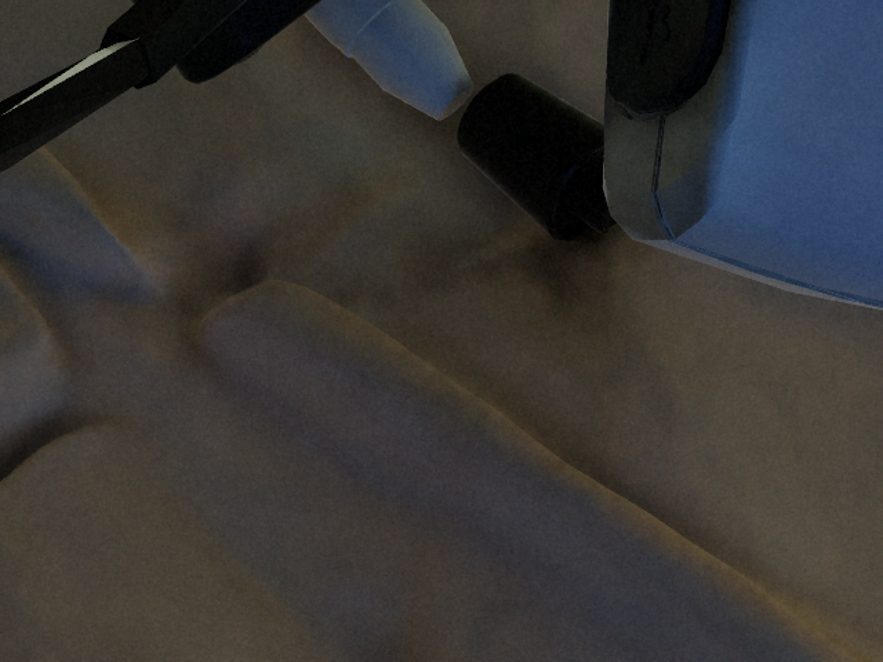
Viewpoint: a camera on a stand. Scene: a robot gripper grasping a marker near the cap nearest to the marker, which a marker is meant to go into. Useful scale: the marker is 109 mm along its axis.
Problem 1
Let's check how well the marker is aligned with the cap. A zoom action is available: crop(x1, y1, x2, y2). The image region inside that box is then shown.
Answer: crop(310, 0, 600, 290)
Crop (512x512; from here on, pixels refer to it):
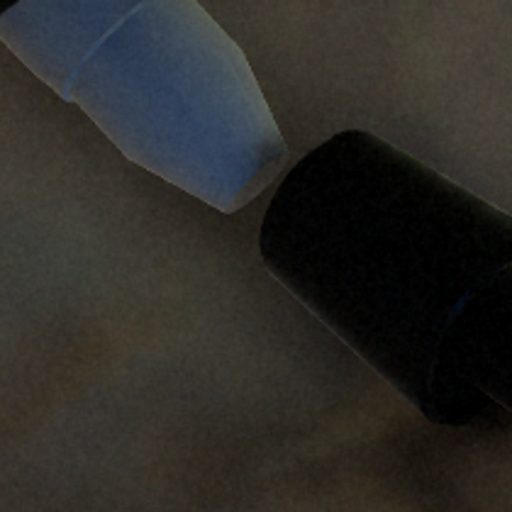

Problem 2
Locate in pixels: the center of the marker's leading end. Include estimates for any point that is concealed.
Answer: (257, 183)

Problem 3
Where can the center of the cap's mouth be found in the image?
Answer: (320, 202)

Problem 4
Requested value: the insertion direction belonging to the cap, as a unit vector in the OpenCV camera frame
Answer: [0.68, 0.56, -0.47]

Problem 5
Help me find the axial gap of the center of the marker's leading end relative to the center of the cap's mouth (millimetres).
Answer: 6.0

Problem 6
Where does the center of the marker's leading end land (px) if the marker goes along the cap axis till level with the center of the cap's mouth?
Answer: (302, 217)

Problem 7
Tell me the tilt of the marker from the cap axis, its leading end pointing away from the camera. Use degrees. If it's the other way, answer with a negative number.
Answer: 20

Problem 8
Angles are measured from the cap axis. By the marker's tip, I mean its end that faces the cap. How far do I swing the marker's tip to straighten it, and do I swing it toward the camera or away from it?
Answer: 20°, toward the camera

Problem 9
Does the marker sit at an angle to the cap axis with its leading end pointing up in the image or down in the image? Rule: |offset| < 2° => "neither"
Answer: down

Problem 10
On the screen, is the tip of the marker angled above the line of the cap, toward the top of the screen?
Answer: No

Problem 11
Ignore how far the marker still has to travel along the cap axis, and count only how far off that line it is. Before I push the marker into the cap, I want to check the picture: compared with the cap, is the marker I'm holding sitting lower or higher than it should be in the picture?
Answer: lower

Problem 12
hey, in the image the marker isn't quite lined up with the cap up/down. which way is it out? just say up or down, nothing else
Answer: down

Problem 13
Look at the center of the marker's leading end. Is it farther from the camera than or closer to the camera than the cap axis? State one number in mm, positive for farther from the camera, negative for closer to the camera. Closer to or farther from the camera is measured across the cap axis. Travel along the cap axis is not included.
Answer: -1.0

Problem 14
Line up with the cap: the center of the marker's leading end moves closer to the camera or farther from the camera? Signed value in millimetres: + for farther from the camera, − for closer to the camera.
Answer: 1.0
